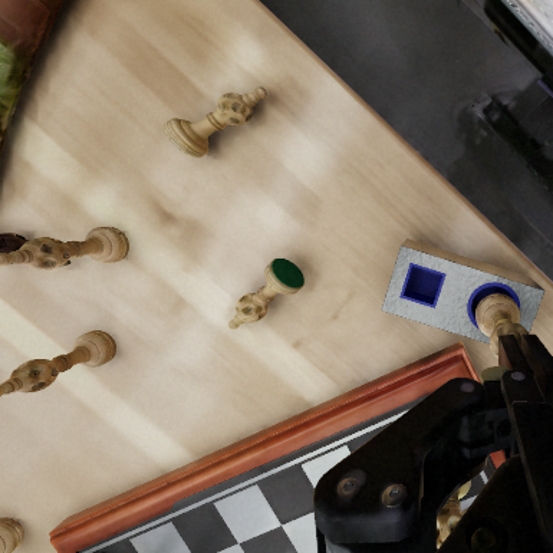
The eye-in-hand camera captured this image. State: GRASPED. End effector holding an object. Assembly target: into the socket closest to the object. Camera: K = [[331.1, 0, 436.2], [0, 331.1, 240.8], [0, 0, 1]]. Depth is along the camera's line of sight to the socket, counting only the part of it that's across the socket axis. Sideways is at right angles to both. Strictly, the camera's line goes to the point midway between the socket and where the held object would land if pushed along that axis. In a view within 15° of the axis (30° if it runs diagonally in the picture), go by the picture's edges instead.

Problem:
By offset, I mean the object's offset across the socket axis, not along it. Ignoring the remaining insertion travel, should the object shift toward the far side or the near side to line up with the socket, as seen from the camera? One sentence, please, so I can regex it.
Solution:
It should shift toward the near side.
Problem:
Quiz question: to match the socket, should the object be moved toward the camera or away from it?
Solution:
Toward it
